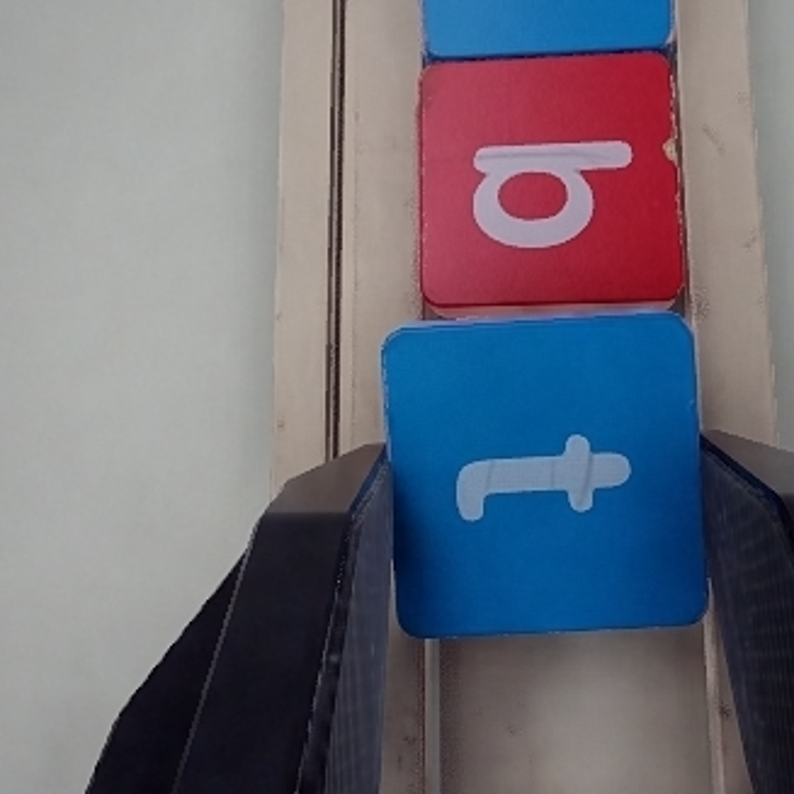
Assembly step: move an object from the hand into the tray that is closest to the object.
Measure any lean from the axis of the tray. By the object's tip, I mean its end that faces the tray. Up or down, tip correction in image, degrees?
Down 12°
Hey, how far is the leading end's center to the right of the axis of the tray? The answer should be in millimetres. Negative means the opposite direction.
-2.3
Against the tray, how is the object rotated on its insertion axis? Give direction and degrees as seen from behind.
Anticlockwise 2°
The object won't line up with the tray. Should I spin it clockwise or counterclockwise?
Spin it 2° clockwise.
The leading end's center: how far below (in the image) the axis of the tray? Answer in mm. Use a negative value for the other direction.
-14.4
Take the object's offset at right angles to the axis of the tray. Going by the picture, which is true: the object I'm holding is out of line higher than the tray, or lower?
higher
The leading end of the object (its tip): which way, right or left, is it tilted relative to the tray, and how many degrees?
Left, 4°
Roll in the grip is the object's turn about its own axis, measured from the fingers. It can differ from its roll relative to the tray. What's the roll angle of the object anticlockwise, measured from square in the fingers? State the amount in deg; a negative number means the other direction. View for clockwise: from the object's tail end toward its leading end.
2
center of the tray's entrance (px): (564, 581)
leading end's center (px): (540, 458)
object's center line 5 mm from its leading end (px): (542, 468)
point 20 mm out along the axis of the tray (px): (563, 606)
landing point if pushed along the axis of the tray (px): (542, 458)
